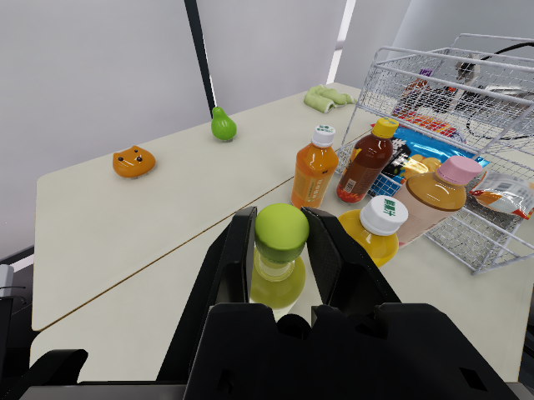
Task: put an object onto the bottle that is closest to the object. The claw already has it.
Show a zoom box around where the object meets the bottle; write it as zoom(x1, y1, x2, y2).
zoom(230, 200, 330, 300)
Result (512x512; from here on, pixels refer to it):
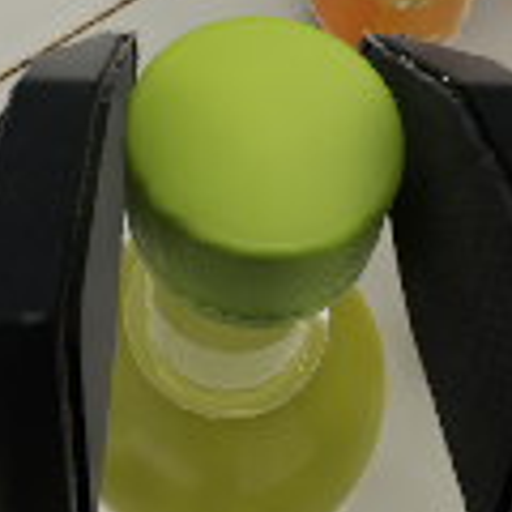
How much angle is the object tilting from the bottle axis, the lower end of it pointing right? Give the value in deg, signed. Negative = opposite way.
-1
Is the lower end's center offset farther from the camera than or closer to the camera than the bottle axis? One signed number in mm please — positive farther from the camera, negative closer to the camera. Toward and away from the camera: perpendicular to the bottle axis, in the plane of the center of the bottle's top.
-1.8
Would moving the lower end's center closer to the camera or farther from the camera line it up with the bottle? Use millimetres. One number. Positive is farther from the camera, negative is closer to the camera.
1.8
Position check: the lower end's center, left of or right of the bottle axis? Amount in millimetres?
1.6 mm right
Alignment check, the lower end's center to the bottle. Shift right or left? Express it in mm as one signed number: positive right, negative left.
-1.6
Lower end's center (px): (251, 203)
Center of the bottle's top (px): (231, 264)
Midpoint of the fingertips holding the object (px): (249, 39)
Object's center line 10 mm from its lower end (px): (257, 160)
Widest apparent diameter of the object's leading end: 253 px
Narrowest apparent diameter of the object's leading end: 229 px
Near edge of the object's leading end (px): (238, 328)
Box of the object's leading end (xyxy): [126, 98, 376, 329]
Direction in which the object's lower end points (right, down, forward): [-0.01, 0.64, 0.77]
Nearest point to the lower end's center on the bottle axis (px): (239, 187)
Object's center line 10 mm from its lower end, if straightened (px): (256, 160)
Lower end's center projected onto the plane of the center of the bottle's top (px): (242, 278)
